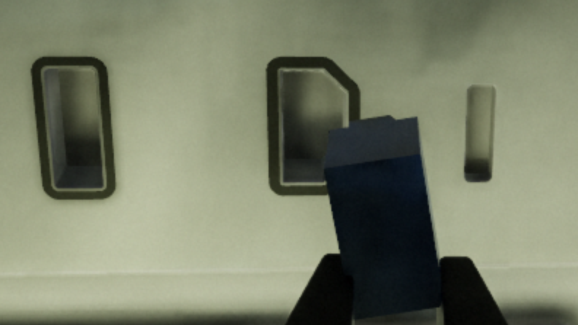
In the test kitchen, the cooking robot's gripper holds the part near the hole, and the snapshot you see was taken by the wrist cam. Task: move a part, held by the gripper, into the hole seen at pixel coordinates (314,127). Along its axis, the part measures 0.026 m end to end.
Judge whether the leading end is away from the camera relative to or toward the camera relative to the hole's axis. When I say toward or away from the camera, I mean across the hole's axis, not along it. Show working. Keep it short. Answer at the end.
Leading end at (385, 171), hole at (314, 127)
Gap along the axis ≈ 20.7 mm
Pushed straight in, it lands at (376, 128)
Its miss has a component of 9.2 px away from the camera
Scale that way ≈ 5.96 px/mm
Offset = 9.2 / 5.96 = 1.5 mm
Answer: away
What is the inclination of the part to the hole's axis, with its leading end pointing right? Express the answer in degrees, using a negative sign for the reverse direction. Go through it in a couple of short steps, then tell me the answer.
Leading end at (385, 171)
20 mm back along its center line: (385, 221)
If it were straight, that would be at (396, 221)
The difference has a component of 10.8 px left
At about 7.65 px/mm, that's 10.8 / 7.65 = 1.4 mm
Its rear end leans asin(1.4 / 20) = 4° that way, so its leading end points right
Answer: 4
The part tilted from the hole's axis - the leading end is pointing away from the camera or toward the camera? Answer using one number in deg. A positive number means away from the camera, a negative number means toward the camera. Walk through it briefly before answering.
Leading end at (385, 171)
20 mm back along its center line: (385, 221)
If it were straight, that would be at (396, 221)
The difference has a component of 1.6 px toward the camera
At about 7.08 px/mm, that's 1.6 / 7.08 = 0.2 mm
Its rear end leans asin(0.2 / 20) = 1° that way, so its leading end points away from the camera
Answer: 1
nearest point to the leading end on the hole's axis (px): (316, 170)
